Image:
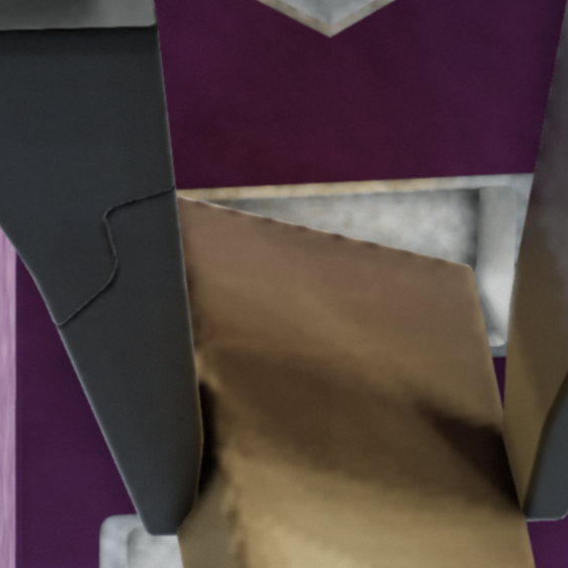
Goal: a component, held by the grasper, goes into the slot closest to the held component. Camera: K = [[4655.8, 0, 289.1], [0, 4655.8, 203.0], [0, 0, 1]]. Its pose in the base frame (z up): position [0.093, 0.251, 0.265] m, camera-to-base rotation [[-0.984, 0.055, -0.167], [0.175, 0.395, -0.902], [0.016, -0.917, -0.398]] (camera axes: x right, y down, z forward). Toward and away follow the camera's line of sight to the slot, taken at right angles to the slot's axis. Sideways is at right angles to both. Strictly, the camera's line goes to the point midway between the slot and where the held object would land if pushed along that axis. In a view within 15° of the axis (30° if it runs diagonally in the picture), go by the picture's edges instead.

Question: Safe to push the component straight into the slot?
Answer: No. Tilt the component's tail end 6° right and 11° to the near side, pivoting on its leading end. Roll it 19° counterclockwise, as seen from its tail end. Shift the component 3.5 mm to the far side. Then guide it straight in.
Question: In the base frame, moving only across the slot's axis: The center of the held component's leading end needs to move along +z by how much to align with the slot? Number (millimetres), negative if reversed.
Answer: -2.6
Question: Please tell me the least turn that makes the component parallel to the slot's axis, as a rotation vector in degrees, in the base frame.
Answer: [12, 0, 1]
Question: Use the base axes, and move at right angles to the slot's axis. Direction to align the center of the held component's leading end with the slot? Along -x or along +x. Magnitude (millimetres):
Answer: 2.8 mm -x
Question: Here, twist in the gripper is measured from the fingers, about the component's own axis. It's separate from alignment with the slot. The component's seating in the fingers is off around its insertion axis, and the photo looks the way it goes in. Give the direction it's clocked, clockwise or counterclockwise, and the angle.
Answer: clockwise, 19°
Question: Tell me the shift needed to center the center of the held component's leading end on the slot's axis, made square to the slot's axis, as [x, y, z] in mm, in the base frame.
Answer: [-2.8, 0.0, -2.6]
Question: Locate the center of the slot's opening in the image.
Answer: (322, 275)
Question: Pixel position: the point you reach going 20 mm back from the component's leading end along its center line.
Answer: (337, 404)
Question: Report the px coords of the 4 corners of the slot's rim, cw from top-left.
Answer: (129, 203), (518, 184), (510, 345), (127, 366)
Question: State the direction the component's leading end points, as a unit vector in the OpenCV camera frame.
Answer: [-0.15, -0.58, 0.80]
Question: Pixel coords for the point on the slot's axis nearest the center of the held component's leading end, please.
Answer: (332, 296)
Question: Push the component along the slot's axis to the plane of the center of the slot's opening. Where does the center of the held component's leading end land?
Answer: (294, 252)
